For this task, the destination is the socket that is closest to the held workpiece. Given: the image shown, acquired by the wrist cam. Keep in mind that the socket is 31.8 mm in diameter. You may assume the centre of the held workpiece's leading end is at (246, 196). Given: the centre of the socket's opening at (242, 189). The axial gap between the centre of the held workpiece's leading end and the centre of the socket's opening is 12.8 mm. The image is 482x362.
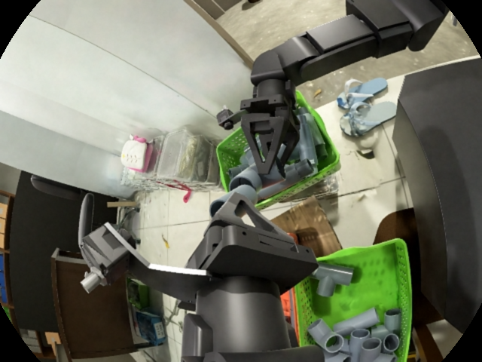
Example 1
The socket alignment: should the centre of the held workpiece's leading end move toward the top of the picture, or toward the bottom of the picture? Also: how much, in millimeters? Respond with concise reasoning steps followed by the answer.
Leading end at (246, 196), socket at (242, 189)
Gap along the axis ≈ 12.8 mm
Pushed straight in, it lands at (249, 193)
Its miss has a component of 2.0 px toward the bottom of the picture
Scale that way ≈ 0.72 px/mm
Offset = 2.0 / 0.72 = 2.8 mm
Answer: 2.8 mm up
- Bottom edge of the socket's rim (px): (242, 201)
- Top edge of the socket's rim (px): (242, 177)
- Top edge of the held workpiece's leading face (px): (246, 184)
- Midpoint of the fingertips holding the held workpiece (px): (232, 205)
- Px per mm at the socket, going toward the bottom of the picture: 0.7
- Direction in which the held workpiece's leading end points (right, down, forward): [0.44, -0.23, 0.87]
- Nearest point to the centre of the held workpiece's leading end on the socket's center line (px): (238, 193)
